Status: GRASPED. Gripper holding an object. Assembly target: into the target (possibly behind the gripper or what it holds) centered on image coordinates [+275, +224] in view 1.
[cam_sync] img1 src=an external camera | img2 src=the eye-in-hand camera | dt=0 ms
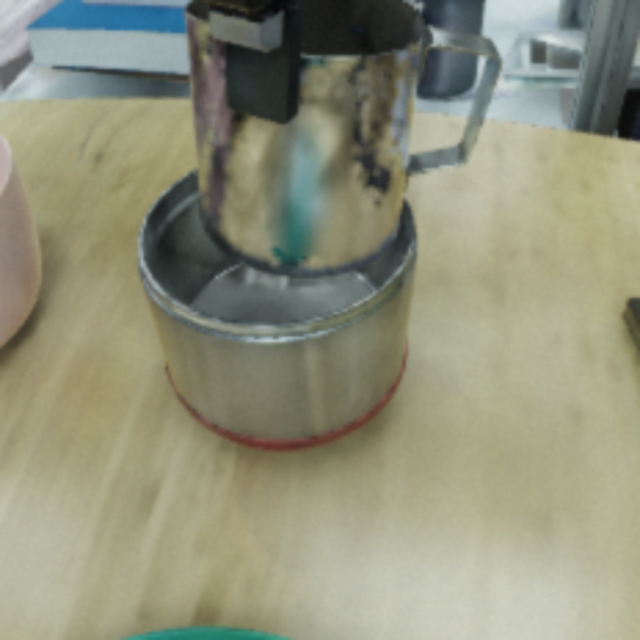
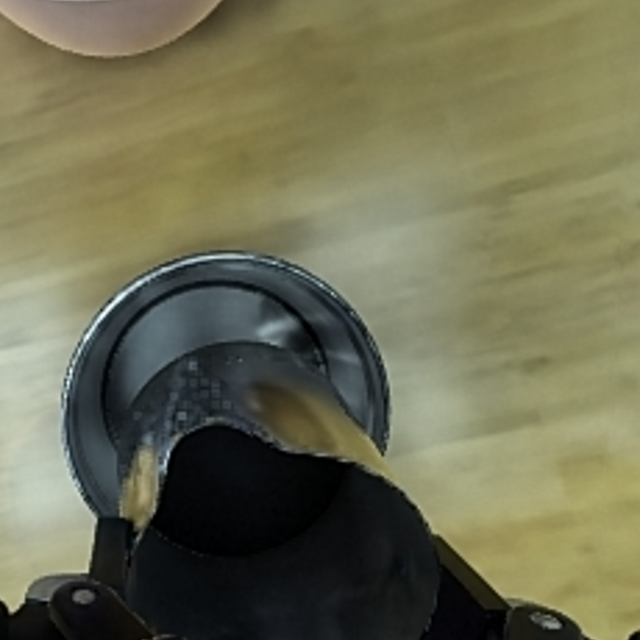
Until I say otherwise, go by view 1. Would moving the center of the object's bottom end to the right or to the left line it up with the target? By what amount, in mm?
10 mm left
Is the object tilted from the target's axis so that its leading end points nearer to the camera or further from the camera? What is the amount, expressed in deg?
1.2° further
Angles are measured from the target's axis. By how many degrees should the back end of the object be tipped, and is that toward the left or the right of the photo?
6.6°, toward the left.
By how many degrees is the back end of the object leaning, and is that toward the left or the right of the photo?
6.6°, toward the right.
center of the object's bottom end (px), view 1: [299, 209]
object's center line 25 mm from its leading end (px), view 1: [304, 158]
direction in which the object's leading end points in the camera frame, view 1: [-0.09, 0.59, 0.80]
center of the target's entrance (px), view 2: [223, 426]
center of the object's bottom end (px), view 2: [235, 458]
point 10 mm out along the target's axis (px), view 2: [225, 432]
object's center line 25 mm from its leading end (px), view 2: [244, 487]
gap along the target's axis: 8 mm
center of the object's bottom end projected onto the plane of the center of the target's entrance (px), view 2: [233, 452]
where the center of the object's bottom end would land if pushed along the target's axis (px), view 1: [300, 224]
